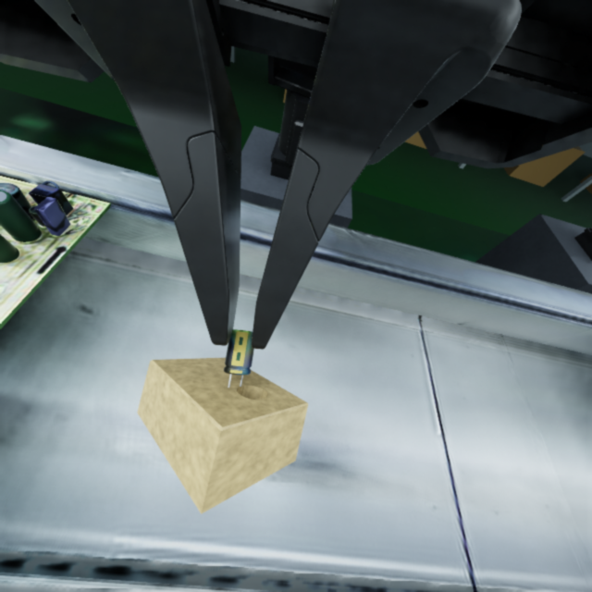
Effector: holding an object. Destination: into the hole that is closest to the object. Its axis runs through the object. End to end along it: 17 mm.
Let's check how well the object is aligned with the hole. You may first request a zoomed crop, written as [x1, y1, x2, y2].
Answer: [170, 300, 300, 430]
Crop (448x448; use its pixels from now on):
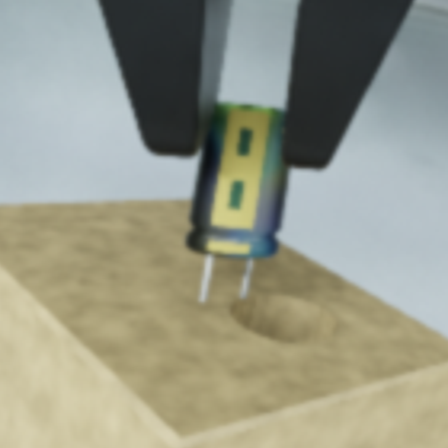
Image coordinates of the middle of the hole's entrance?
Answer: [284, 317]
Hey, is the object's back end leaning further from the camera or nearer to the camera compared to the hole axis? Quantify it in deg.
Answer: further, 12°
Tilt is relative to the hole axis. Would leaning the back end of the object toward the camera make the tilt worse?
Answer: No
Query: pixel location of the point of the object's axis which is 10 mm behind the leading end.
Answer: [241, 187]
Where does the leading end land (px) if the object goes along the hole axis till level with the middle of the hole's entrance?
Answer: [222, 306]
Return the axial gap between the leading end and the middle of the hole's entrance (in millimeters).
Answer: 0.5 mm
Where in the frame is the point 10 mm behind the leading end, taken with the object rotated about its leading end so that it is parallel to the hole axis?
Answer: [249, 191]
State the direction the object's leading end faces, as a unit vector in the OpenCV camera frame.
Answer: [-0.11, 0.97, -0.22]
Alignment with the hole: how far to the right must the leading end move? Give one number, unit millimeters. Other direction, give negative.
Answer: +5.7
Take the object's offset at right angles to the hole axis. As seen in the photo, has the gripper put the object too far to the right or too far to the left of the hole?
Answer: It has put it too far to the left.
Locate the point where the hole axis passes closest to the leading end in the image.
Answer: [286, 312]
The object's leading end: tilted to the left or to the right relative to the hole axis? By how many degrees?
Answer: right, 5°
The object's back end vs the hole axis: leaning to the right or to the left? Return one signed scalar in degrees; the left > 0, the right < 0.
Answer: +5
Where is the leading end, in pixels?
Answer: [223, 300]
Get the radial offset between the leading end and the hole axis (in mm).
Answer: 5.7 mm
